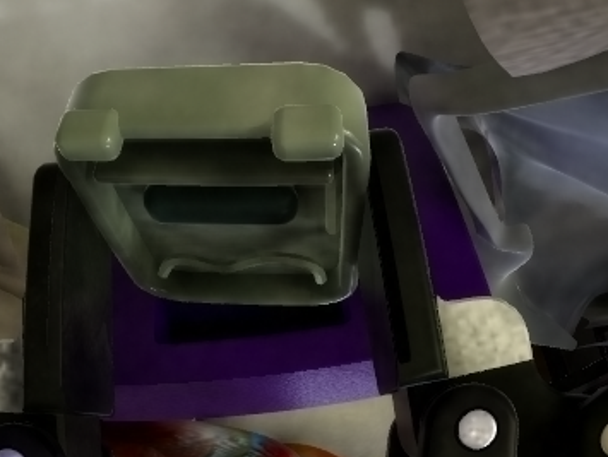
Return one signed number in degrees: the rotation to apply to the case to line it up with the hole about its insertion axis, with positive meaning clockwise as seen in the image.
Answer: -9
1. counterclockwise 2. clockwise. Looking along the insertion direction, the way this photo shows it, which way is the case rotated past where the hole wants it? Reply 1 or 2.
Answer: 2
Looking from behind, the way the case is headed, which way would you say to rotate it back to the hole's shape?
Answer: Counterclockwise.
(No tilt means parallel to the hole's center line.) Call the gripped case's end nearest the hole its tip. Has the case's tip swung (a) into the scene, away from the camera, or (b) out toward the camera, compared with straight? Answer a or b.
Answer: a
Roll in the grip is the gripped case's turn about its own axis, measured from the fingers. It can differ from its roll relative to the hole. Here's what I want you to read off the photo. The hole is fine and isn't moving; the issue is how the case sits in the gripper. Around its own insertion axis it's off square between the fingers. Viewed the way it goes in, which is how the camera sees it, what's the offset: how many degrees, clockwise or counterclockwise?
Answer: 9 degrees clockwise
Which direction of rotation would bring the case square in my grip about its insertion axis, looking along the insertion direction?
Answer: Counterclockwise
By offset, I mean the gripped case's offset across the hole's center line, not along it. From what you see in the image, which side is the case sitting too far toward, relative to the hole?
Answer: The right
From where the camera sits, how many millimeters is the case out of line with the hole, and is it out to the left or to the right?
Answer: 1.6 mm, to the right
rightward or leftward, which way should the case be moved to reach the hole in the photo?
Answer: leftward
